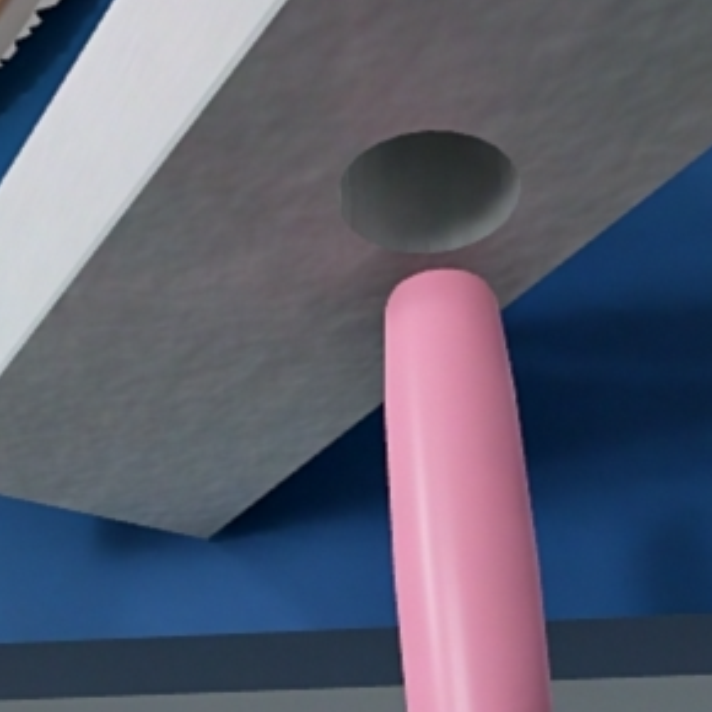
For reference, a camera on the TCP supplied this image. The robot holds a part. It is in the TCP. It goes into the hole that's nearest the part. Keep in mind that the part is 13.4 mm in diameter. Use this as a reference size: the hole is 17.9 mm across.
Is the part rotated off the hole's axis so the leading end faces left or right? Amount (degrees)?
0.2 degrees left
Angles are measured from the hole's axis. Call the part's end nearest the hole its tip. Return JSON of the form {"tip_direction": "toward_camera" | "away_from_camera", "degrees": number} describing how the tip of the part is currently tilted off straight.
{"tip_direction": "toward_camera", "degrees": 3.7}
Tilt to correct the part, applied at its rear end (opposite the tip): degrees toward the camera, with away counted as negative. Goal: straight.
3.7°
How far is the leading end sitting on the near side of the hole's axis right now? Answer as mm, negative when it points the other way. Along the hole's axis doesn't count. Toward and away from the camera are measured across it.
-11
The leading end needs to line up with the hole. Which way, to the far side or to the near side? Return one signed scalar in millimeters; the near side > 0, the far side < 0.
11
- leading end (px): [440, 297]
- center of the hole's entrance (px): [428, 195]
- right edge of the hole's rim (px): [520, 187]
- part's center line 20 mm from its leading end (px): [457, 471]
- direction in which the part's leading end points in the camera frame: [-0.08, -0.91, 0.41]
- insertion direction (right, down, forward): [-0.07, -0.88, 0.47]
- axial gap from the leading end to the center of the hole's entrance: 4 mm
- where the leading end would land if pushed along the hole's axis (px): [437, 266]
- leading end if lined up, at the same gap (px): [431, 228]
